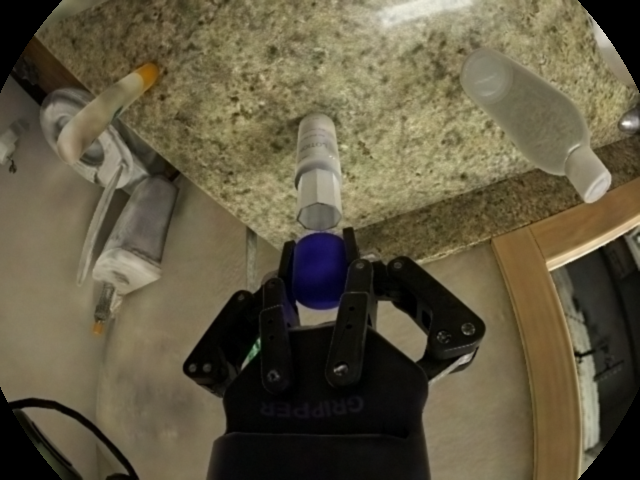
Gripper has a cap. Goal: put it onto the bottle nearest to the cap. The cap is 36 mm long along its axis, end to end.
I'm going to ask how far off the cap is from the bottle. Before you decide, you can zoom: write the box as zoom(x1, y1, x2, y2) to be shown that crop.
zoom(220, 180, 410, 370)
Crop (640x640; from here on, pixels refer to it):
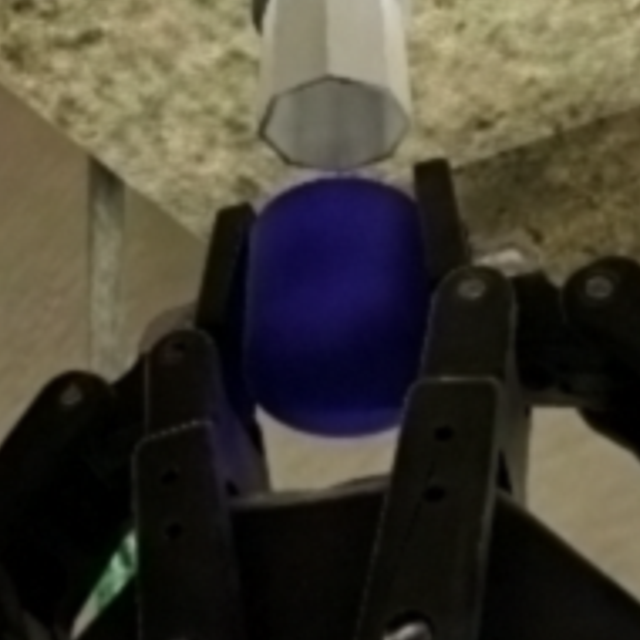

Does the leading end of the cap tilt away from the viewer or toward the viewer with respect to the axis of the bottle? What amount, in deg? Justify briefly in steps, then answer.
If it were straight, the cap would be seen about 59° from end-on
It's seen about 46° from end-on
Its back end leans 59 - 46 = 13° toward the viewer, so its leading end points away from the viewer
=> Away, 13°

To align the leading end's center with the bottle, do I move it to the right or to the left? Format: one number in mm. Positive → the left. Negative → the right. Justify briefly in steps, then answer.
Leading end at [341, 245], bottle at [334, 128]
Gap along the axis ≈ 17.5 mm
Pushed straight on, it lands at [338, 174]
Its miss has a component of 2.7 px to the right
Scale that way ≈ 4.97 px/mm
Offset = 2.7 / 4.97 = 0.5 mm
=> +0.5

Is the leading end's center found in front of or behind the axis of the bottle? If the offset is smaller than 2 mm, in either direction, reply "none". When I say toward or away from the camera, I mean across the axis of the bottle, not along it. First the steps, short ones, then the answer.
Leading end at [341, 245], bottle at [334, 128]
Gap along the axis ≈ 17.5 mm
Pushed straight on, it lands at [338, 174]
Its miss has a component of 45.4 px away from the viewer
Scale that way ≈ 3.04 px/mm
Offset = 45.4 / 3.04 = 14.9 mm
=> Behind
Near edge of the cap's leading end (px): [339, 176]
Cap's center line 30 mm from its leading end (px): [345, 370]
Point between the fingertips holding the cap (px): [342, 217]
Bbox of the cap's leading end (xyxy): [250, 176, 432, 304]
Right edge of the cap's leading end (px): [432, 242]
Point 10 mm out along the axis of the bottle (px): [335, 170]
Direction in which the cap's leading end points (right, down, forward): [-0.02, -0.68, 0.73]
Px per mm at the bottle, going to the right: 5.2
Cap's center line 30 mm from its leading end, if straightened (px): [346, 388]
